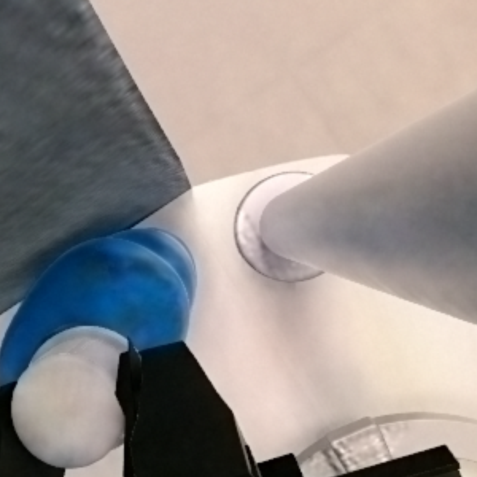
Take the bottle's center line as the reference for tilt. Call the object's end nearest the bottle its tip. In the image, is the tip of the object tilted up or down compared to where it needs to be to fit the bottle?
down
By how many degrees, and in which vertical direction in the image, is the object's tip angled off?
3° down
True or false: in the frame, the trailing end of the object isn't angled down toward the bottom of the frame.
True
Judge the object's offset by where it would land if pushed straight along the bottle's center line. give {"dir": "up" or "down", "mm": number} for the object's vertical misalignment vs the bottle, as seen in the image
{"dir": "down", "mm": 3}
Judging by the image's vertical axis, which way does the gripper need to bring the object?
Up
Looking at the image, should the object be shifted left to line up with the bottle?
Yes
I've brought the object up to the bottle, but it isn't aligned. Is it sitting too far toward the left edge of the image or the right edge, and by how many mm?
The right edge, 6 mm
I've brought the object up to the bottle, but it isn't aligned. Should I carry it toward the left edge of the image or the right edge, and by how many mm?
The left edge, 6 mm
